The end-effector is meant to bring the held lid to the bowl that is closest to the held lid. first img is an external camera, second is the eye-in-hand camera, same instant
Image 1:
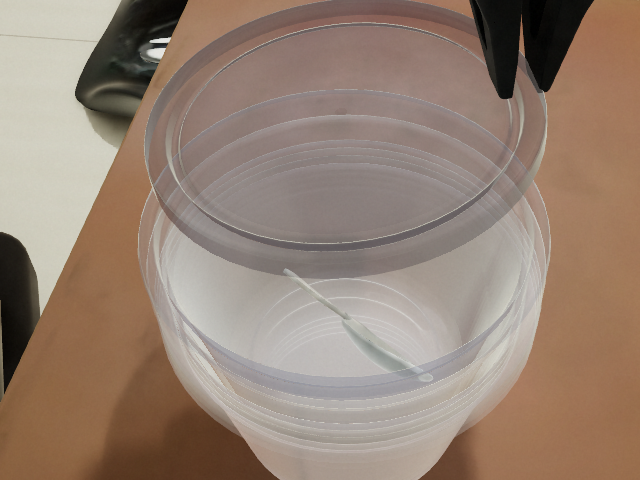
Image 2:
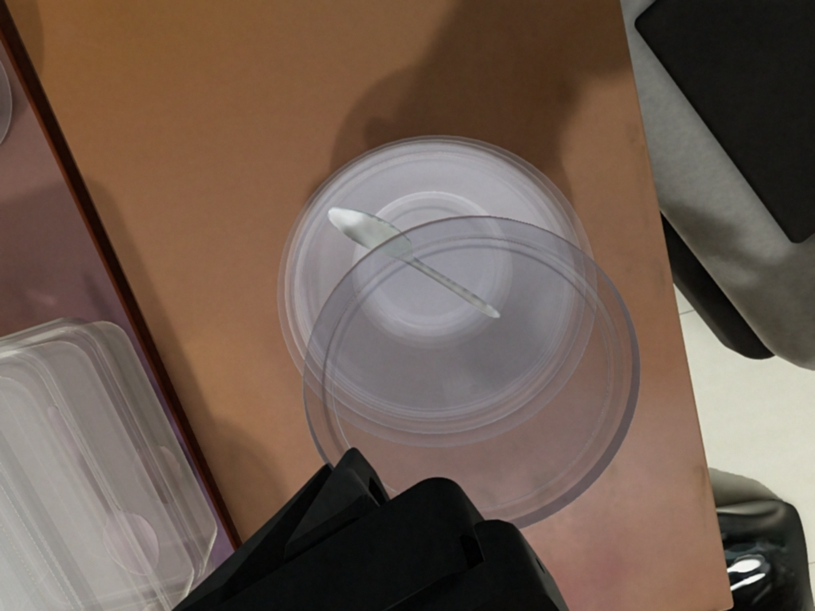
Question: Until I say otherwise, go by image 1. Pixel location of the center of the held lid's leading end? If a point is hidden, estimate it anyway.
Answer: (343, 127)

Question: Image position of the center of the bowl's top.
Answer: (342, 215)

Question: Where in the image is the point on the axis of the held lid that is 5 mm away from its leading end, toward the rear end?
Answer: (341, 114)

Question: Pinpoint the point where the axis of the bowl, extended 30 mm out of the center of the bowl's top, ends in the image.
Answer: (341, 135)

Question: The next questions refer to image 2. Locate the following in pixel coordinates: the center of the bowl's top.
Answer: (435, 304)

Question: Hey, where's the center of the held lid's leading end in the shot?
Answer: (470, 382)

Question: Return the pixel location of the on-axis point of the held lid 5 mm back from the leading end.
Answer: (473, 388)

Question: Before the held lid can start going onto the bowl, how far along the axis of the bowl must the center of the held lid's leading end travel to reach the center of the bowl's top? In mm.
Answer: 6.6 mm

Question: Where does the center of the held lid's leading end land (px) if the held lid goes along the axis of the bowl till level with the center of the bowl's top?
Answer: (469, 375)

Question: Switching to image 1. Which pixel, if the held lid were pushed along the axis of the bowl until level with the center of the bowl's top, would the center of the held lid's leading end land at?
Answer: (343, 143)

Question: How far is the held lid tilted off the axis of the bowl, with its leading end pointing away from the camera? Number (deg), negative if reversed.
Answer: 0

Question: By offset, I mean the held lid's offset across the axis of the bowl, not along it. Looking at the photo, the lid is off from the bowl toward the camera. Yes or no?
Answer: No

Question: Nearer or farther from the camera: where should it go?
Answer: nearer
